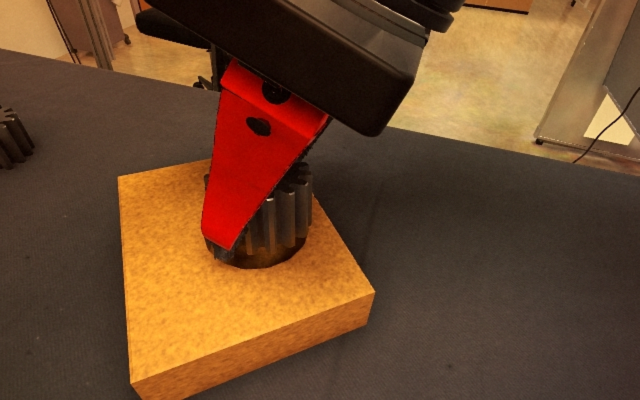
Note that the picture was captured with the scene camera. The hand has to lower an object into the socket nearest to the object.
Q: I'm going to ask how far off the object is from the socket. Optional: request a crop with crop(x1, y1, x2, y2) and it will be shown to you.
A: crop(140, 130, 370, 360)
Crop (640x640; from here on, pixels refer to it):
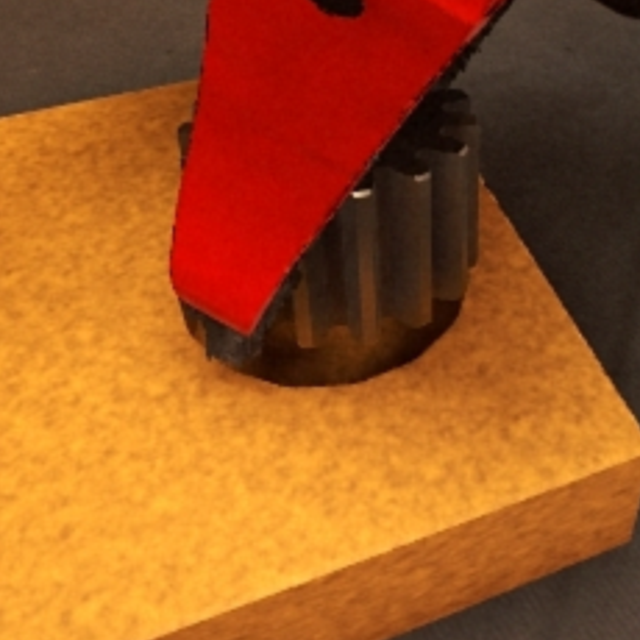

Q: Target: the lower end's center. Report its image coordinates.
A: (341, 260)

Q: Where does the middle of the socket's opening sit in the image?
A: (325, 271)

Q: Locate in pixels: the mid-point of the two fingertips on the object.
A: (314, 228)

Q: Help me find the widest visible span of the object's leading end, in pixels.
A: 276

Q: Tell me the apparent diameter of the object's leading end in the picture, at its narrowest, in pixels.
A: 159

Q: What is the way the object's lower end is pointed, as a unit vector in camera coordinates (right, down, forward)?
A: [-0.03, 0.85, 0.53]

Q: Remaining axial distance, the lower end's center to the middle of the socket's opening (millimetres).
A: 4.3 mm

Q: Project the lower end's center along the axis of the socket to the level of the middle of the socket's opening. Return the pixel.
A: (343, 278)

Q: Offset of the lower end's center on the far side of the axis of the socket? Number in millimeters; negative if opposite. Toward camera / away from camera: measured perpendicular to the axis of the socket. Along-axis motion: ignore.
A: -2.0

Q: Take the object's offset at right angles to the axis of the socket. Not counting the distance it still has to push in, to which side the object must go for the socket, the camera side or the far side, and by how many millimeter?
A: To the far side, 2.0 mm.

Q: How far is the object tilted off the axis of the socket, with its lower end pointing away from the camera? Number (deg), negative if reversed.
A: -10

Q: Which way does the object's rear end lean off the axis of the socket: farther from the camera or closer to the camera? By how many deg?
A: 10° farther

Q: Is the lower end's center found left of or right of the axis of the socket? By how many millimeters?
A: 2.6 mm right

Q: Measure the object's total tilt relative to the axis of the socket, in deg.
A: 10
